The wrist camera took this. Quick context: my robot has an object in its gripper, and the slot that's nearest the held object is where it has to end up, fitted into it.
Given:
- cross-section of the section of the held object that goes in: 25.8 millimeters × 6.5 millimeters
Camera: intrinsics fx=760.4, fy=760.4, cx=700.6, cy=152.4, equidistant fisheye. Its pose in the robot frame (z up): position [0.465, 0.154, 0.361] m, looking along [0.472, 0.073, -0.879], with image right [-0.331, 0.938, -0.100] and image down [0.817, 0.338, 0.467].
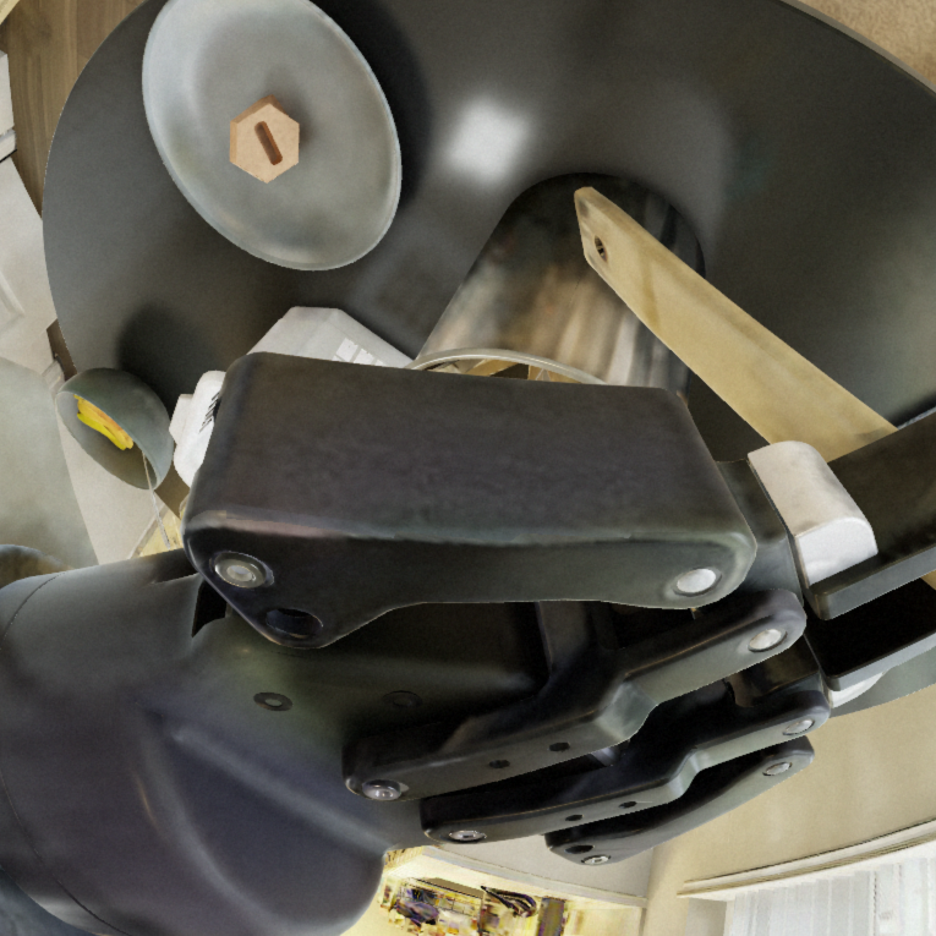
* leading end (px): [585, 222]
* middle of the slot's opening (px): [268, 143]
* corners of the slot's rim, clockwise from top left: [252, 126], [264, 119], [284, 159], [272, 167]
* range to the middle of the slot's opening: 47.4 cm
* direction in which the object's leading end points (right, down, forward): [-0.49, -0.29, 0.82]
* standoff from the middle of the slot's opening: 282 mm

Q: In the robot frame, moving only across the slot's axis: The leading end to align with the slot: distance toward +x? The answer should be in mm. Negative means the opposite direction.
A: 1

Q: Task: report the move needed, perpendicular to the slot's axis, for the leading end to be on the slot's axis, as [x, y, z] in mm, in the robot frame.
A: [0.6, 0.4, 0.0]

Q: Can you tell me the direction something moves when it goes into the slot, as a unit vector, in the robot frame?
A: [0.47, -0.72, -0.51]

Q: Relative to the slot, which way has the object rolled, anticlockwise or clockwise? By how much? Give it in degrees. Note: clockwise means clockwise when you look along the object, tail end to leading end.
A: 11° clockwise

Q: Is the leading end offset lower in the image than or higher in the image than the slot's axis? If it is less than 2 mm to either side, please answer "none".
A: none

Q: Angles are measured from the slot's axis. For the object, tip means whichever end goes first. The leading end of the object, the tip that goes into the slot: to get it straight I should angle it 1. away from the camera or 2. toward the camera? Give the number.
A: 2

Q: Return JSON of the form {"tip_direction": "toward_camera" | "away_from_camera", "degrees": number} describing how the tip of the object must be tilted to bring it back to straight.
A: {"tip_direction": "toward_camera", "degrees": 17}

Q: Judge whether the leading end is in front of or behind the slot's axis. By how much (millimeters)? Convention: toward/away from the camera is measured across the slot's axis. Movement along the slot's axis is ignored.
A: 1 mm in front

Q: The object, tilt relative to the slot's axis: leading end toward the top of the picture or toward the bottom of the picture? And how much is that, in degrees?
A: 16° up

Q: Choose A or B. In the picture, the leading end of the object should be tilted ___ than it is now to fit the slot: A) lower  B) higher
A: A
